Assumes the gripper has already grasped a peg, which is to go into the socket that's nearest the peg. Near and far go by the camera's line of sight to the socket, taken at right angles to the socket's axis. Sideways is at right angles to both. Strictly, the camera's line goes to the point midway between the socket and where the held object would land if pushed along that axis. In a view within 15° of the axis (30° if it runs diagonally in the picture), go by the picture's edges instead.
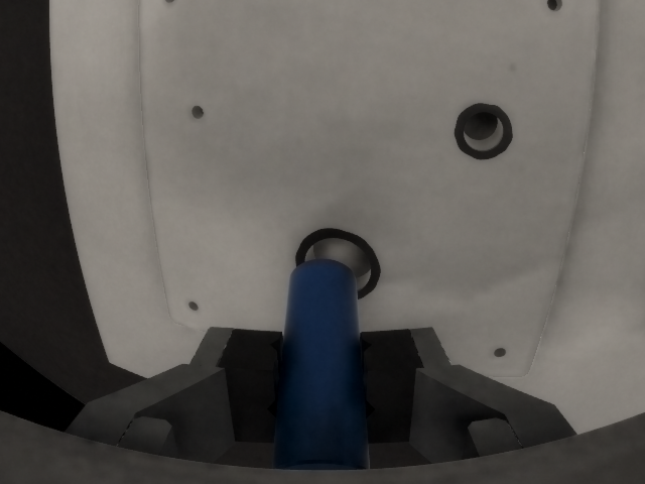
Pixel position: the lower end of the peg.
(322, 282)
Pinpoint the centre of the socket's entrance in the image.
(337, 267)
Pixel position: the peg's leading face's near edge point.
(334, 258)
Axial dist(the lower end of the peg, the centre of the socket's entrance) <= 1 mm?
no
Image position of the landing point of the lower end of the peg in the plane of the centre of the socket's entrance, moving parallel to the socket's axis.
(329, 267)
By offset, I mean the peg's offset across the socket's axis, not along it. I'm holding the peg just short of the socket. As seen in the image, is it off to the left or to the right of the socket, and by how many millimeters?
To the left, 2 mm
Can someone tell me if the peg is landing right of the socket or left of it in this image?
It's landing left of it.
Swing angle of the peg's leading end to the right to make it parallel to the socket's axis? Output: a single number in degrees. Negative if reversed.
17
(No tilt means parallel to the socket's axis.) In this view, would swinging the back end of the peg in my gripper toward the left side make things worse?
No
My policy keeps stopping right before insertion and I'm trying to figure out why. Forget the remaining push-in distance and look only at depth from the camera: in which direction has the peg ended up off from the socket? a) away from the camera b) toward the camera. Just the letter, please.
a
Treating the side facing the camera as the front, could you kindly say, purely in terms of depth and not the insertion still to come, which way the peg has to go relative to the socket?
Toward the front
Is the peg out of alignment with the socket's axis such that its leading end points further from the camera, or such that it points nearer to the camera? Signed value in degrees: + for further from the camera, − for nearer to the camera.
-5
